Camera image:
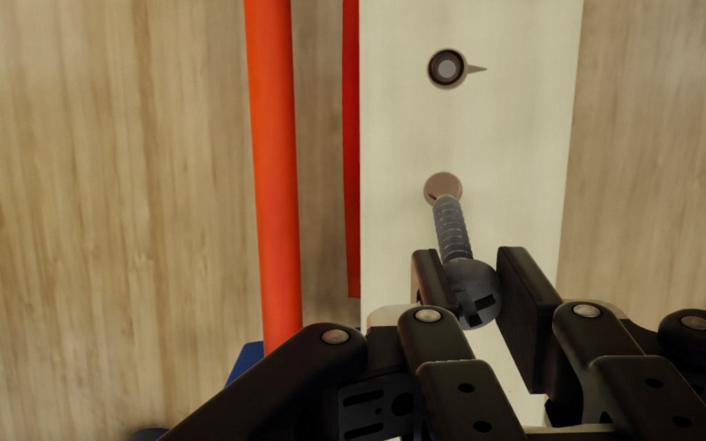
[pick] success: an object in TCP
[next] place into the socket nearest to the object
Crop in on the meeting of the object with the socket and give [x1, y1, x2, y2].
[370, 140, 510, 280]
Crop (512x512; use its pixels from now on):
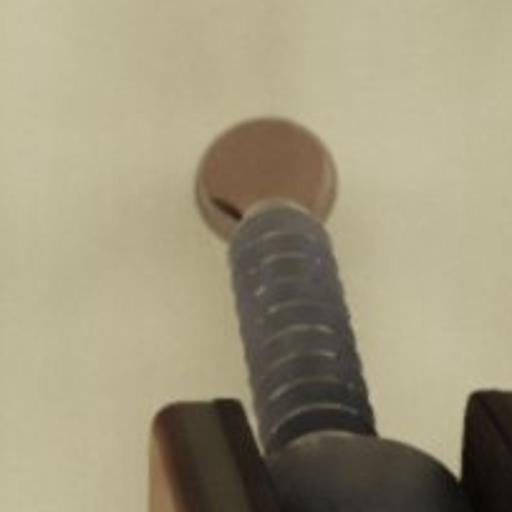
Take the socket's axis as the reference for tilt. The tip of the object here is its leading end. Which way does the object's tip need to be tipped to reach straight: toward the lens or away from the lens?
Away from the lens, by 17°.
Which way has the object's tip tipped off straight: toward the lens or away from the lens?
Toward the lens, by 17°.
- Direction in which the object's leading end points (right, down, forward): [0.00, -0.58, 0.82]
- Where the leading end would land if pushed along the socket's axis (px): [265, 189]
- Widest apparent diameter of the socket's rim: 133 px
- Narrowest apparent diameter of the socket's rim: 126 px
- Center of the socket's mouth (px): [266, 186]
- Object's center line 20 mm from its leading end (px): [302, 359]
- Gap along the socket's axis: 11.3 mm
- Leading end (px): [273, 223]
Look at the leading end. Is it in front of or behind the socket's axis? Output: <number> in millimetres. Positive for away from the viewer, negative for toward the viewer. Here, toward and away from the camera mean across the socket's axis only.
+0.3
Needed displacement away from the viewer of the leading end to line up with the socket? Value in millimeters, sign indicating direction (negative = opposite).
-0.3
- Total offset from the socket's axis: 0.3 mm
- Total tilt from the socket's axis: 17°
